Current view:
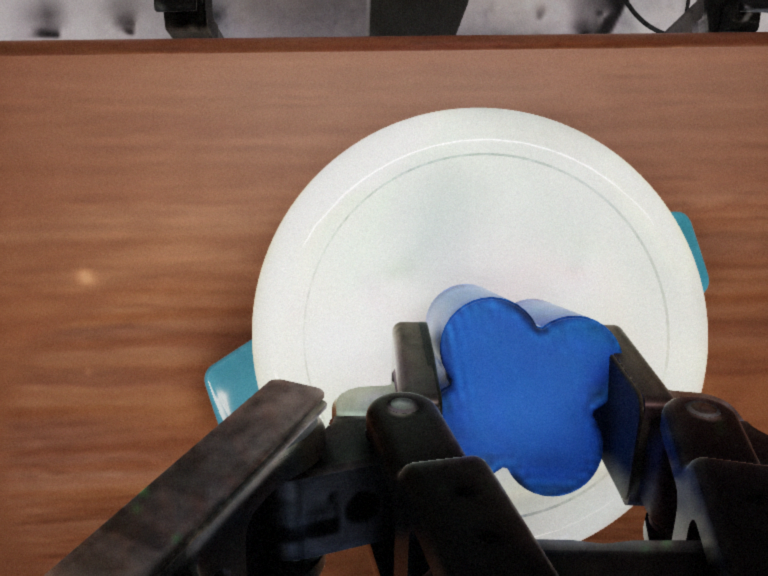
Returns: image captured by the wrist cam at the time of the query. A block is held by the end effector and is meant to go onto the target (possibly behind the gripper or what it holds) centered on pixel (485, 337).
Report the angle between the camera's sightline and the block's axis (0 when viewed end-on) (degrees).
13 deg
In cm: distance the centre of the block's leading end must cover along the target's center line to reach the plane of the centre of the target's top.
Can't tell exactly when looking along the axis: about 0.00 to 1.70 cm. A side view would settle it.
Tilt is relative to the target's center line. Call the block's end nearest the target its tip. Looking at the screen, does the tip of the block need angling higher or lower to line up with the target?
Lower
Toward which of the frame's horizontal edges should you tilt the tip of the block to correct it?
Toward the bottom edge
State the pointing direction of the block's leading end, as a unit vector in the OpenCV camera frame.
[-0.02, -0.07, 1.00]
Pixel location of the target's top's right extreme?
[701, 337]
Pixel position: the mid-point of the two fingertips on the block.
[502, 361]
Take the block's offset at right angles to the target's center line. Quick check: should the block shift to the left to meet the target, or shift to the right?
It should shift to the left.
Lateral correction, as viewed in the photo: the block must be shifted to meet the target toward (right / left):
Left
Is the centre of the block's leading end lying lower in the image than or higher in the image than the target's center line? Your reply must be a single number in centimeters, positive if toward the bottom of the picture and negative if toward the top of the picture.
0.65
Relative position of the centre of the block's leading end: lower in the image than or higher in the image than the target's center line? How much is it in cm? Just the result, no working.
lower, 0.65 cm
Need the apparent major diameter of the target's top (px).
436 px
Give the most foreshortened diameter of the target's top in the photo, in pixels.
429 px
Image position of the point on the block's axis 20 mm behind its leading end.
[504, 379]
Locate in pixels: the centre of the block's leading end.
[490, 363]
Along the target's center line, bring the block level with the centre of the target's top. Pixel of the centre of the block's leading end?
[489, 363]
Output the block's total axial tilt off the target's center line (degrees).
4 deg
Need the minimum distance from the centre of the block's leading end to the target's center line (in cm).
0.65 cm
